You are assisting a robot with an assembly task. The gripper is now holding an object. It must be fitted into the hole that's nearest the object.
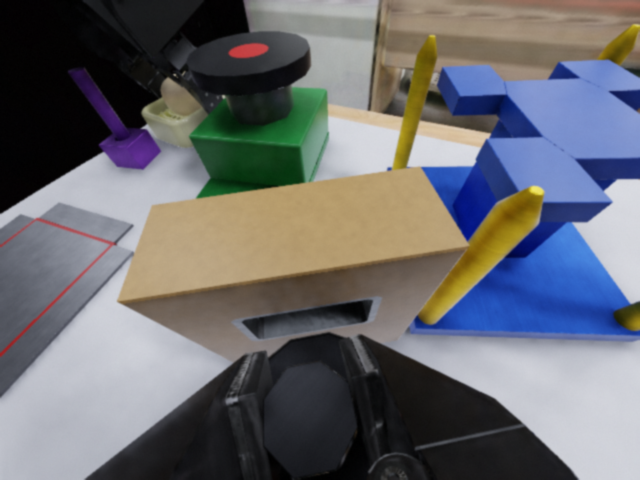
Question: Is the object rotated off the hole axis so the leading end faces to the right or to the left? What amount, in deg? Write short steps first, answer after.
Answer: Leading end at (313, 346)
30 mm back along its center line: (325, 433)
If it were straight, that would be at (324, 434)
The difference has a component of 1.1 px to the right
At about 2.82 px/mm, that's 1.1 / 2.82 = 0.4 mm
Its tail end leans asin(0.4 / 30) = 1° that way, so its leading end points to the left
=> left, 1 degree
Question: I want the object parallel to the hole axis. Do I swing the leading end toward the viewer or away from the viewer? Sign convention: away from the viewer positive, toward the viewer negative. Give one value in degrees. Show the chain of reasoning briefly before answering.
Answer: If it were straight, the object would be seen about 77° from end-on
It's seen about 71° from end-on
Its tail end leans 77 - 71 = 6° toward the viewer, so its leading end points away from the viewer
=> -6
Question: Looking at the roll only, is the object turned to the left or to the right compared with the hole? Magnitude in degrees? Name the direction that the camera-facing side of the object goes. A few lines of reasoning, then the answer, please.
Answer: Across its leading end, its midline runs from (289, 351) to (336, 342)
Matched to the hole, that would run from (289, 351) to (337, 342)
So it's rolled about 1° to the left
=> left, 1 degree
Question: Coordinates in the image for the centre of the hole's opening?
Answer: (310, 321)
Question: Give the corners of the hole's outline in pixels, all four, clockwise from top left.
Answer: (239, 320), (373, 298), (366, 322), (259, 339)
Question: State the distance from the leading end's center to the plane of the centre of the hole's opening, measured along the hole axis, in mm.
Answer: 11.0 mm
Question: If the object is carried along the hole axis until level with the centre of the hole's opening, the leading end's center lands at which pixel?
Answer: (310, 321)
